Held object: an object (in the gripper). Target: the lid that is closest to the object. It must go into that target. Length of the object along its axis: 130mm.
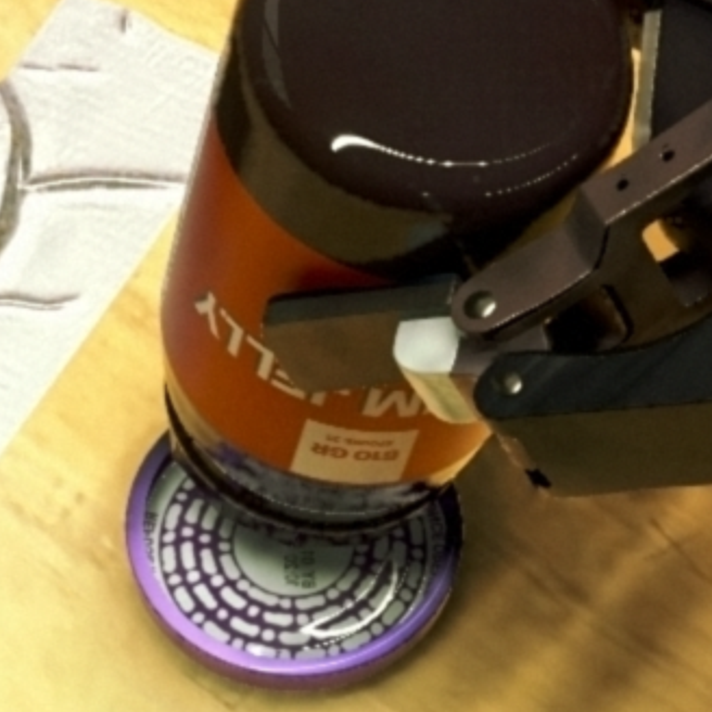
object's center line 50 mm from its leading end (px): (358, 282)
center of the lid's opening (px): (294, 524)
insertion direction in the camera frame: [-0.08, 0.56, 0.83]
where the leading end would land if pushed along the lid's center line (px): (311, 435)
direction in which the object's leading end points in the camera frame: [-0.22, 0.57, 0.80]
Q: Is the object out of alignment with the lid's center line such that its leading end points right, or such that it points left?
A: left
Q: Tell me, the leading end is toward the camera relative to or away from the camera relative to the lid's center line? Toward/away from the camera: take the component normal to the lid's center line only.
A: away
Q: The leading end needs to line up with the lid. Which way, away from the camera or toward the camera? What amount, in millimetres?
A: toward, 21 mm
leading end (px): (312, 420)
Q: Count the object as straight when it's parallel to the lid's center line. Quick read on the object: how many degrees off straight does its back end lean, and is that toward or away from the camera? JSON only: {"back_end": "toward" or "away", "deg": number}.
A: {"back_end": "away", "deg": 2}
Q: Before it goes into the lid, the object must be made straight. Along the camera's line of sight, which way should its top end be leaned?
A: Toward the camera
